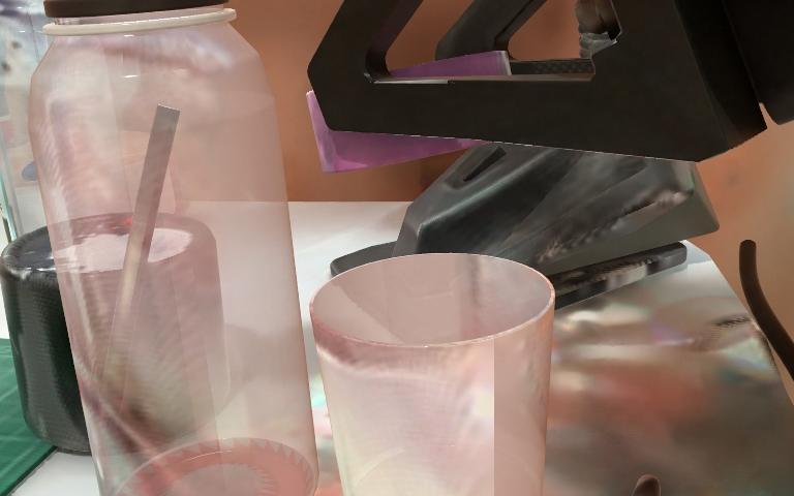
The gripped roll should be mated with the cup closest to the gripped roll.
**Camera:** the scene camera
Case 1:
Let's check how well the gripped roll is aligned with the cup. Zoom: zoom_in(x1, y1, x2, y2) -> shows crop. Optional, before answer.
zoom_in(210, 10, 610, 410)
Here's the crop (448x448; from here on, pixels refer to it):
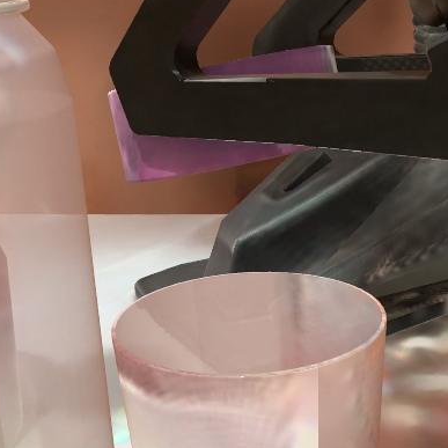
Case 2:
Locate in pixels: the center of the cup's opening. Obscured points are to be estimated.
(247, 317)
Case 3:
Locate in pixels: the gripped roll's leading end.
(237, 159)
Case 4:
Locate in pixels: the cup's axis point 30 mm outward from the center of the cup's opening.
(239, 171)
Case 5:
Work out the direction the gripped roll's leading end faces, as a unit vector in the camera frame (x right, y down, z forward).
[0.20, 0.97, 0.15]
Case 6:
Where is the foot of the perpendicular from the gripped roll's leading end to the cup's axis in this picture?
(238, 158)
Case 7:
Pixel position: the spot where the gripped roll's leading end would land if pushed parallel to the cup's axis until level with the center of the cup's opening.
(247, 319)
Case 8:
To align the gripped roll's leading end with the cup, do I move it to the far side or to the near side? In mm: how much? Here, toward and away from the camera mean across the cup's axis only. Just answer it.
Far side, 1 mm
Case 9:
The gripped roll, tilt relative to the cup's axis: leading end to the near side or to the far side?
Near side
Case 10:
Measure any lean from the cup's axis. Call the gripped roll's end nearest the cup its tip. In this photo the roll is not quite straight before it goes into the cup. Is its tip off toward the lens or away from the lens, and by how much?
Toward the lens, 10°
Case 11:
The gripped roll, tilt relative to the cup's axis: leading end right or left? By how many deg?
Right, 8°
